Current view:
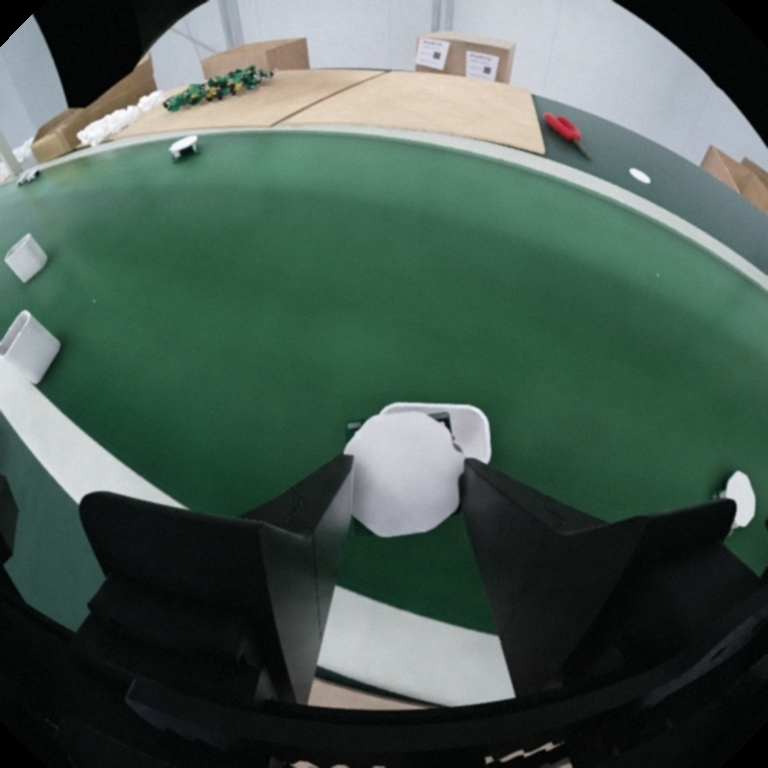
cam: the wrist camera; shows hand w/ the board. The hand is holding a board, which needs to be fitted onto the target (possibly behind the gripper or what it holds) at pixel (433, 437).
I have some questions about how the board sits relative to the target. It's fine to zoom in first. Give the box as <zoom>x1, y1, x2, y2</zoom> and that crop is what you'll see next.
<zoom>240, 350, 540, 650</zoom>
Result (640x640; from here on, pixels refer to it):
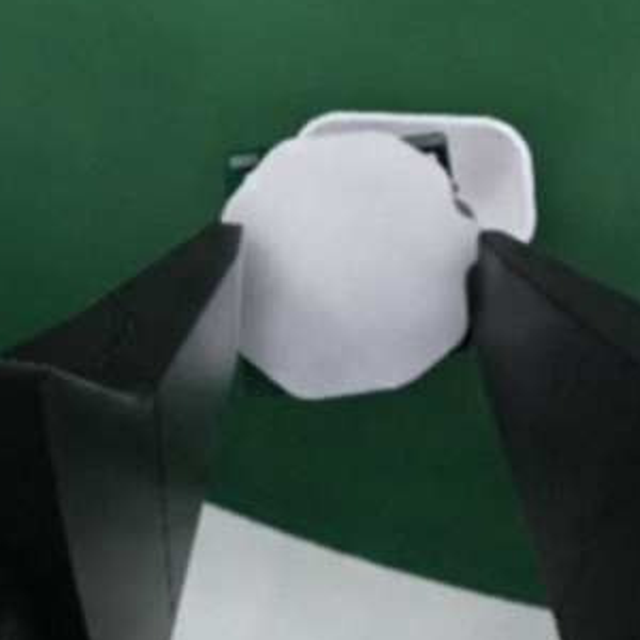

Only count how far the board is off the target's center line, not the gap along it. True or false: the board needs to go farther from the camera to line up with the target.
True

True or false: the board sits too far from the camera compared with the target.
False

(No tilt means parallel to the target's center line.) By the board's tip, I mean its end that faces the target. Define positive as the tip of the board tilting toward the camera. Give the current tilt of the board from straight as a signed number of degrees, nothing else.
-11

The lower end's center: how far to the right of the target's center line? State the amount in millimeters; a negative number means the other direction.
-6.5

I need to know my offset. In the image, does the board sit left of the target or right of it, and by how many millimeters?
Left of it, 6.5 mm

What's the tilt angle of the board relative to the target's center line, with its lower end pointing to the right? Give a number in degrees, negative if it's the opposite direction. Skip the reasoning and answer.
-8

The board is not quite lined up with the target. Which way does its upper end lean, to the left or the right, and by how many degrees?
To the right, 8°
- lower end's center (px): (348, 262)
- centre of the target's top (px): (413, 186)
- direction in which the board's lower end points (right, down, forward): [-0.07, 0.25, 0.96]
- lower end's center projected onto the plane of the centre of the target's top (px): (346, 272)
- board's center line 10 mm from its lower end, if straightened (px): (351, 246)
